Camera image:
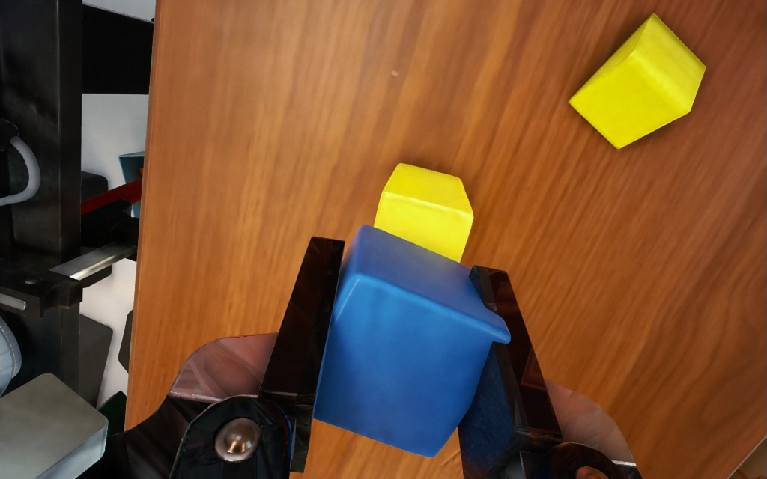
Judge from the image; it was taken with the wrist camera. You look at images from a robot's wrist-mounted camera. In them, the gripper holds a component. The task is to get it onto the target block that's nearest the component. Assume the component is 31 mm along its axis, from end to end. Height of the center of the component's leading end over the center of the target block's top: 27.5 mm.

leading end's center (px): [391, 296]
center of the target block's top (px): [416, 246]
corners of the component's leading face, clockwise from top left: [361, 218], [474, 267], [419, 364], [312, 323]
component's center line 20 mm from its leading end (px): [395, 341]
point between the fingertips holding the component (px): [399, 284]
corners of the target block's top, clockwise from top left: [381, 190], [476, 214], [448, 298], [361, 276]
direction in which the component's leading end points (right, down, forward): [-0.01, -0.31, 0.95]
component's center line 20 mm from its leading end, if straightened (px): [381, 343]
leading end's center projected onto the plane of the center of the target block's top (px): [400, 255]
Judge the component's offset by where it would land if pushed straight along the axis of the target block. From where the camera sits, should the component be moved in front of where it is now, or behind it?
in front
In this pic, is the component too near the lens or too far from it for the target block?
Too far
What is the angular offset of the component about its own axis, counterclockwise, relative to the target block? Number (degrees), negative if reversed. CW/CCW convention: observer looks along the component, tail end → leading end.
-11.8
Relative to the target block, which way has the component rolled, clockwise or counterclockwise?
clockwise
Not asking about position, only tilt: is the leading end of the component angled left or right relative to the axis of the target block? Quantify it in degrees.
7.2 degrees left
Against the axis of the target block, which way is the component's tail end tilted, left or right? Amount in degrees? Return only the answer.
7.2 degrees right
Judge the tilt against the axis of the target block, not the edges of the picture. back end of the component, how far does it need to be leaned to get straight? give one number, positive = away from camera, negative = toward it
+2.5°
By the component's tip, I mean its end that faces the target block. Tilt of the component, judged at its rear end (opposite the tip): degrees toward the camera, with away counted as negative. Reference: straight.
2.5°
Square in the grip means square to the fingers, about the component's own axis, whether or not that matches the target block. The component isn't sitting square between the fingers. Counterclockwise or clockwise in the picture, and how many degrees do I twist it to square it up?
Counterclockwise, 13.1°
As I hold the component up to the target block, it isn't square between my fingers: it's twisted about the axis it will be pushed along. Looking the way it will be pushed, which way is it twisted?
Clockwise
